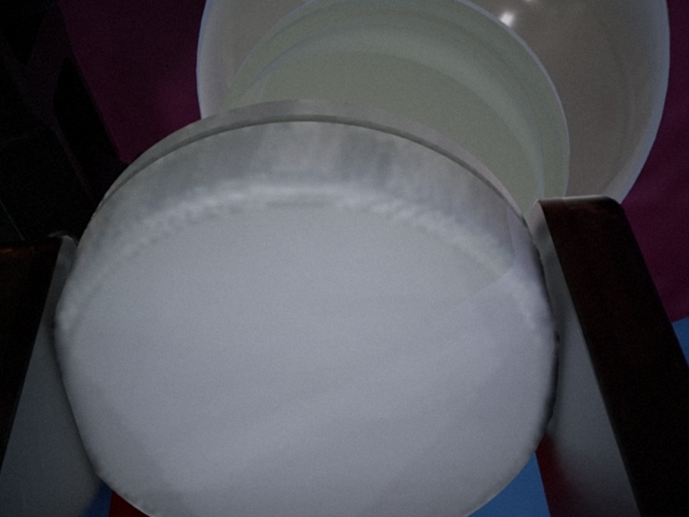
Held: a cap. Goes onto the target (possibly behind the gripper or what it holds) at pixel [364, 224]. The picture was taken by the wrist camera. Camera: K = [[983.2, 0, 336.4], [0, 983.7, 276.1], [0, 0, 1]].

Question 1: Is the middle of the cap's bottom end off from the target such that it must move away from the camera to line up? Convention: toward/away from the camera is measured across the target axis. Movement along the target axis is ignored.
No
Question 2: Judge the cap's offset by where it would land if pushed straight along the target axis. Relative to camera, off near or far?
Far
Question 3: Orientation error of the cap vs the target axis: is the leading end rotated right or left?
Left
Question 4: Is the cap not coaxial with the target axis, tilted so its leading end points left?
Yes
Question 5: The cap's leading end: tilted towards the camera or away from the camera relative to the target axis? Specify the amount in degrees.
Towards, 3 deg
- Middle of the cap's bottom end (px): (309, 307)
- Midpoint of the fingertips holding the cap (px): (310, 289)
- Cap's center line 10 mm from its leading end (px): (306, 387)
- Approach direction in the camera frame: [0.20, -0.48, 0.86]
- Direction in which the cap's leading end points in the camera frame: [0.00, -0.59, 0.81]
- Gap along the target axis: 0.017 m
